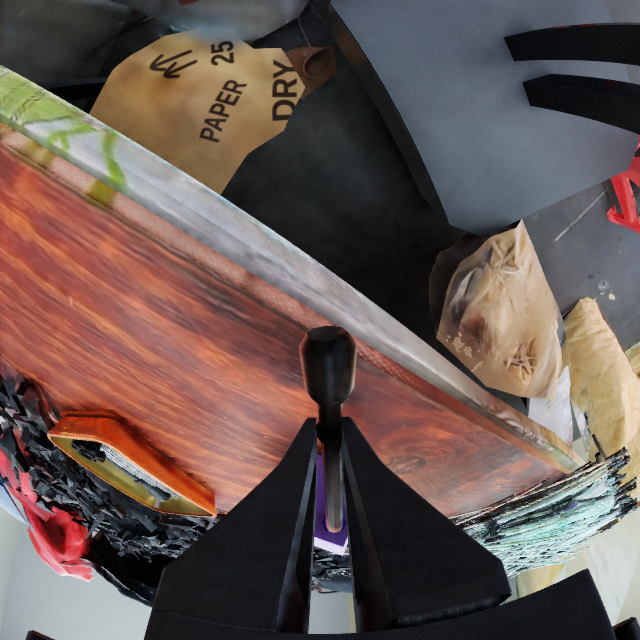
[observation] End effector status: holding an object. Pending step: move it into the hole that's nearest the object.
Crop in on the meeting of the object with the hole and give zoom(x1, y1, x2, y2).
zoom(270, 480, 370, 580)
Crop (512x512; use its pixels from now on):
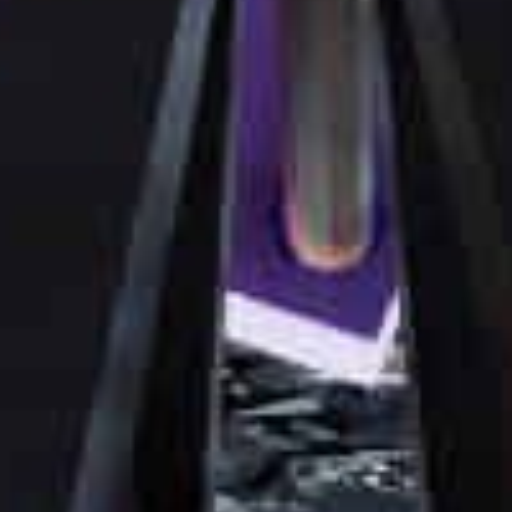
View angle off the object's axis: 32°
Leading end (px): (330, 240)

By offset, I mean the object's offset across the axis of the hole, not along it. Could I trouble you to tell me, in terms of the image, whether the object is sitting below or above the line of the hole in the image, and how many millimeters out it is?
Below, 3 mm

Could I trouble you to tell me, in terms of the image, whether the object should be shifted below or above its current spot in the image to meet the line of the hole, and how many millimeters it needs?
Above, 3 mm
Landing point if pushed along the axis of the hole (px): (330, 247)
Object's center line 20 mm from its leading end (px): (326, 123)
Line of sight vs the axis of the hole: 13°

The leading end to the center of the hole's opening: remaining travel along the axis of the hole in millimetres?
Unclear from nearly end-on: probably 0 to 13 mm. A side view would help.

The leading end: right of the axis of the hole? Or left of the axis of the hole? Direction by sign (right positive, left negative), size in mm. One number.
0
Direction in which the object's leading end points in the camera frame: [0.05, 0.94, 0.34]

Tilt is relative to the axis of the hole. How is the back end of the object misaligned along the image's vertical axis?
Tilted up

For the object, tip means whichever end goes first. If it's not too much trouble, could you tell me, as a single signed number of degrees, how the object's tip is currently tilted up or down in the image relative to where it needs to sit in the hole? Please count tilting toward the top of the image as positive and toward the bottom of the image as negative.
-20°
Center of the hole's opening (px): (328, 219)
